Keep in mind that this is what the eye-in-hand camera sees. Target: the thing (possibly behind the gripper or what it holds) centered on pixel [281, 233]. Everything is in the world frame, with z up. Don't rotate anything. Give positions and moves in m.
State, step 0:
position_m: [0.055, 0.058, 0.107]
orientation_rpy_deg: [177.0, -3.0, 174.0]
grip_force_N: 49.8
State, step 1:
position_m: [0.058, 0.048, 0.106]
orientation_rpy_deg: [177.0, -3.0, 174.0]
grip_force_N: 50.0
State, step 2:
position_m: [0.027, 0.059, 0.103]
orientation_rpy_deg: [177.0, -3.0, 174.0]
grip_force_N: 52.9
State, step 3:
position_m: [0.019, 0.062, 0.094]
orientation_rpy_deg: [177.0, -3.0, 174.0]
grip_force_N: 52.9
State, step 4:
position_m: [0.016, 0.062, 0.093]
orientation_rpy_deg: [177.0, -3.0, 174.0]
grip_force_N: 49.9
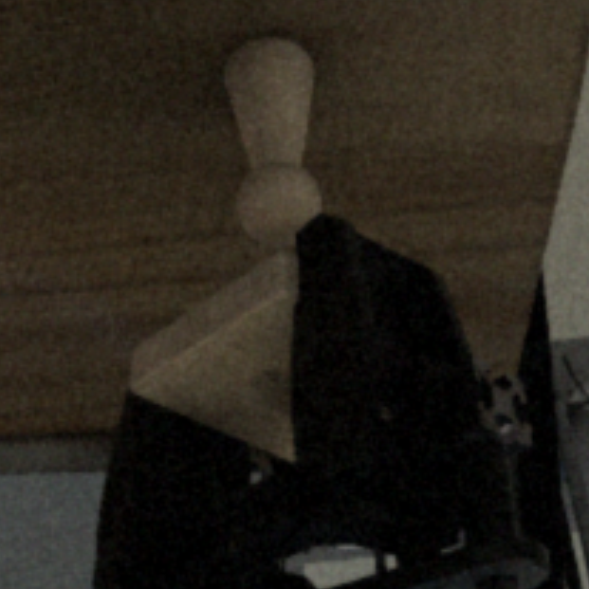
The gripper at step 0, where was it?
[0.055, 0.058, 0.107]
